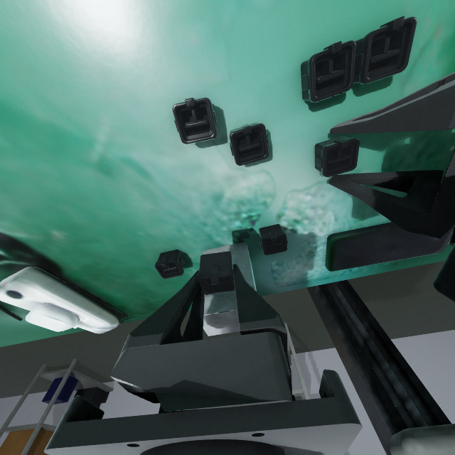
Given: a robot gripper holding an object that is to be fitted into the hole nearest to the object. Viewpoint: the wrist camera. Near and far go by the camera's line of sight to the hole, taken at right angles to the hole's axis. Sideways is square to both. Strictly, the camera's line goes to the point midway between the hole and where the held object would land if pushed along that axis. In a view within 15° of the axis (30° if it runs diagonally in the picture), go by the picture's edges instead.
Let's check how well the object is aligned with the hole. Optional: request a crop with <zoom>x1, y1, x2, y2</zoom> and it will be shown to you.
<zoom>170, 210, 310, 350</zoom>
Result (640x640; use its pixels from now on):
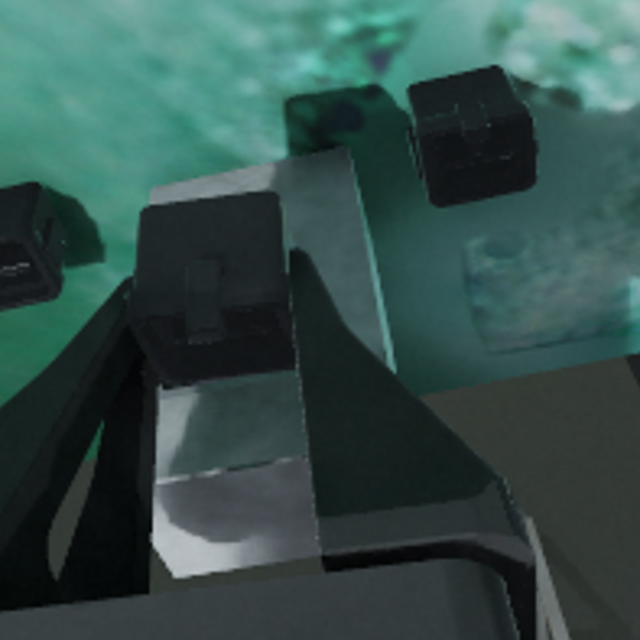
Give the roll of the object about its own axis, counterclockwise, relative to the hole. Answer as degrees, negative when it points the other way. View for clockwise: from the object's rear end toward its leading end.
-2.3
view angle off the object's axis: 28.4 deg
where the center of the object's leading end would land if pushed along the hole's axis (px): [267, 398]
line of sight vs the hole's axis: 40.6 deg
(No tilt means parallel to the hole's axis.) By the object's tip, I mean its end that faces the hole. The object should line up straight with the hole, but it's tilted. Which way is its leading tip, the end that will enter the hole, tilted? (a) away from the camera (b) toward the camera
a
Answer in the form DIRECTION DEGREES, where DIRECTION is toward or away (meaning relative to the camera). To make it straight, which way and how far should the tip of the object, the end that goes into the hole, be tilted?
toward 12.6
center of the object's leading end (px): [235, 323]
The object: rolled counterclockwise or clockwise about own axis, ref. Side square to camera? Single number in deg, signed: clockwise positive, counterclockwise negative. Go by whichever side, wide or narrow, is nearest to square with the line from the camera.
+20.5
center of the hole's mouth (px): [225, 335]
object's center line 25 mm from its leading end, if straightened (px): [200, 238]
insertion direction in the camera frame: [0.24, 0.79, 0.56]
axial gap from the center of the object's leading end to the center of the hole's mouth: 26.5 mm
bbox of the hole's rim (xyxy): [157, 287, 294, 389]
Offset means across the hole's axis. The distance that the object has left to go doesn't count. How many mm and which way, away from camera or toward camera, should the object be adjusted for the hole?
21.0 mm away from the camera.
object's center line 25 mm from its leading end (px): [208, 260]
